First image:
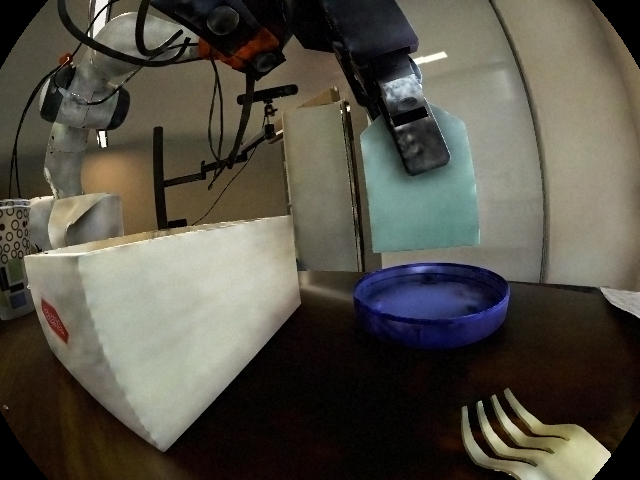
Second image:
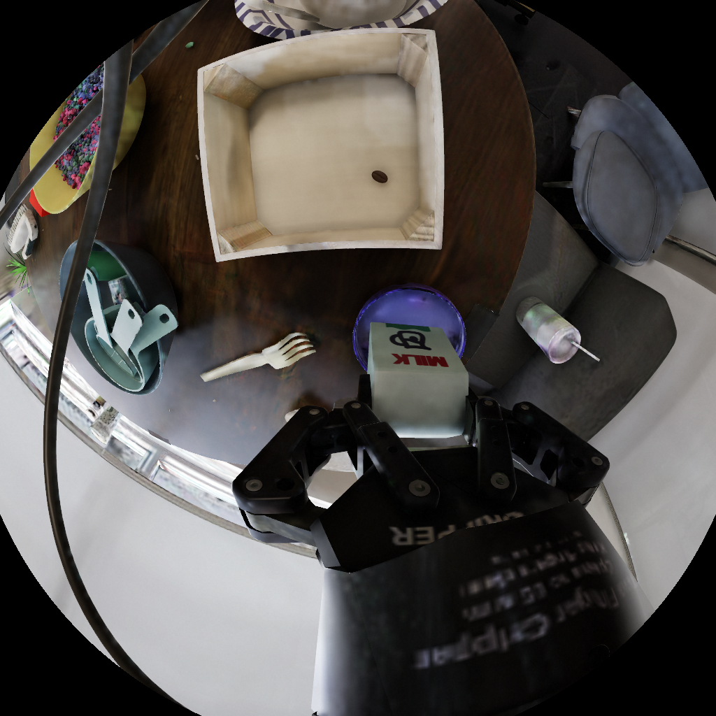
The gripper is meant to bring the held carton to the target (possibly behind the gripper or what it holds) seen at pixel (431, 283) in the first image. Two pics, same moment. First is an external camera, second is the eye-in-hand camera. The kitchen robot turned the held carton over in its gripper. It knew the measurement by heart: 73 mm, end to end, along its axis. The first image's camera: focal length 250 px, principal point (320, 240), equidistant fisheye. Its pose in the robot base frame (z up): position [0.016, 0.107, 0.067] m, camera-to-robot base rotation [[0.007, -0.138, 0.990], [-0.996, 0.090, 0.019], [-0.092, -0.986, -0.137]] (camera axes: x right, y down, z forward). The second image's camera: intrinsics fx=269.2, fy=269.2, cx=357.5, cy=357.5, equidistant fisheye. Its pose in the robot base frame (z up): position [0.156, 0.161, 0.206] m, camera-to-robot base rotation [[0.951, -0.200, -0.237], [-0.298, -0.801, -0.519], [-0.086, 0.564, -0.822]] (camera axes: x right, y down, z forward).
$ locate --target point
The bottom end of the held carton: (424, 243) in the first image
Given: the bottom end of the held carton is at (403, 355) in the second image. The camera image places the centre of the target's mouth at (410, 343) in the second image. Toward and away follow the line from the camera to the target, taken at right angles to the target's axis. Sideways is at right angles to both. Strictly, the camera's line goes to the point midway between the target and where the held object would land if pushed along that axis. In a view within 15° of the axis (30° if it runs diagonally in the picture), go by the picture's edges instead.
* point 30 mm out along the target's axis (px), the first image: (431, 232)
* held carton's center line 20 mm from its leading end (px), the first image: (421, 205)
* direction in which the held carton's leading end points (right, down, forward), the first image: [0.11, 0.99, 0.07]
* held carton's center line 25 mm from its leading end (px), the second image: (407, 375)
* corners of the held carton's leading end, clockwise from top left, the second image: (370, 321), (443, 327), (430, 384), (365, 380)
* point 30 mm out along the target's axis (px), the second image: (413, 364)
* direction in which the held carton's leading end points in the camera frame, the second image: [0.03, -0.54, 0.84]
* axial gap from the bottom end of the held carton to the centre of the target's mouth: 26 mm
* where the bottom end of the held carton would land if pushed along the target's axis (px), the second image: (401, 337)
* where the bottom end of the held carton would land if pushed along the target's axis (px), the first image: (424, 288)
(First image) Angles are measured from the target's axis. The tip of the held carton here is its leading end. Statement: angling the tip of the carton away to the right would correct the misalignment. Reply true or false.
false
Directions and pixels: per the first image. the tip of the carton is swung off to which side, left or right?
right
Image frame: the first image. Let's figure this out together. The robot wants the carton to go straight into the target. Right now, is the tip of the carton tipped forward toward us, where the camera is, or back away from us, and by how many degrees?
Forward toward us, 3 degrees.
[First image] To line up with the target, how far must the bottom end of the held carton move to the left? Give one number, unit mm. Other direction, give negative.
-4
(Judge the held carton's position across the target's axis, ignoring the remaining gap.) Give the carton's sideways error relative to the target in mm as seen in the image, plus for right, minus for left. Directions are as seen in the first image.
-4 mm
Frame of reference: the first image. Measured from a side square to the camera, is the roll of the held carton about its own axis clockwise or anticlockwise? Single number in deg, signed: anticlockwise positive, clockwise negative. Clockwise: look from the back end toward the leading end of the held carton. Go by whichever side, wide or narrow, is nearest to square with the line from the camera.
2
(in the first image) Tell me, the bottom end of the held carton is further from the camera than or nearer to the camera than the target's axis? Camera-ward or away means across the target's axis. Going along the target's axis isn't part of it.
nearer
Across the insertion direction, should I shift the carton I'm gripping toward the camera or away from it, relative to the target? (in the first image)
I should shift it away from the camera.
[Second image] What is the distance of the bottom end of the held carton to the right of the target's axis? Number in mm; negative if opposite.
-7
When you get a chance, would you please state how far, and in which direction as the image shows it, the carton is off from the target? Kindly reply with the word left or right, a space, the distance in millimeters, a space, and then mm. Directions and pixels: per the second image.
left 7 mm
